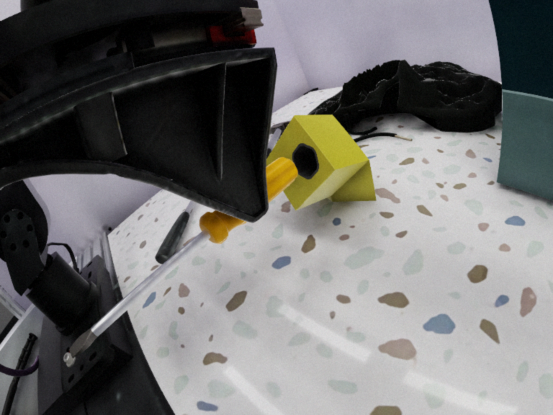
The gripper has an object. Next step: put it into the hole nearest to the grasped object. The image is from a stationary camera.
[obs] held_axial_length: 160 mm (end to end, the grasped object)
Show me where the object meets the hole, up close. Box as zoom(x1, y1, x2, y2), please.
zoom(180, 80, 370, 270)
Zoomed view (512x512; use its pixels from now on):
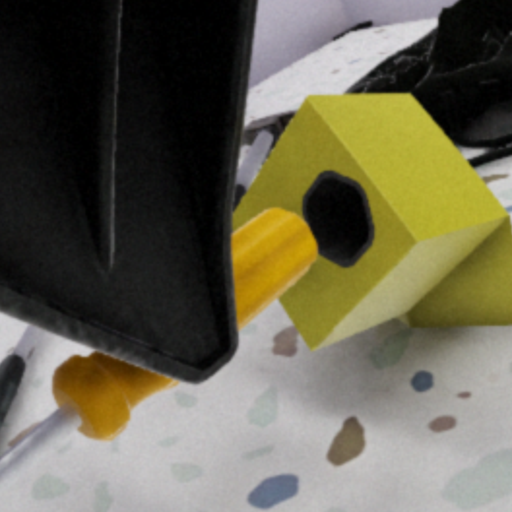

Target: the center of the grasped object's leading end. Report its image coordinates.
(290, 237)

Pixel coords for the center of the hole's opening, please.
(336, 219)

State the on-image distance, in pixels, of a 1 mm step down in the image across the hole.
3.9

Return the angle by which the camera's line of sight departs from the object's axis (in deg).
48

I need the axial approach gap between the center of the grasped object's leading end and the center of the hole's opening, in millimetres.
17.7

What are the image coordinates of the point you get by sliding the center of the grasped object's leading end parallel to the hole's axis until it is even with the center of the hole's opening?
(340, 225)

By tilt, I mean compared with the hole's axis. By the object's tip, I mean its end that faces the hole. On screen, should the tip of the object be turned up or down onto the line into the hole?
down

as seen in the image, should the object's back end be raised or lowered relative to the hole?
it should be raised.

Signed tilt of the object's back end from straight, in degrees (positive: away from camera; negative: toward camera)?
-3°

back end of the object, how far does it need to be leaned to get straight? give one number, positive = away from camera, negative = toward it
+3°
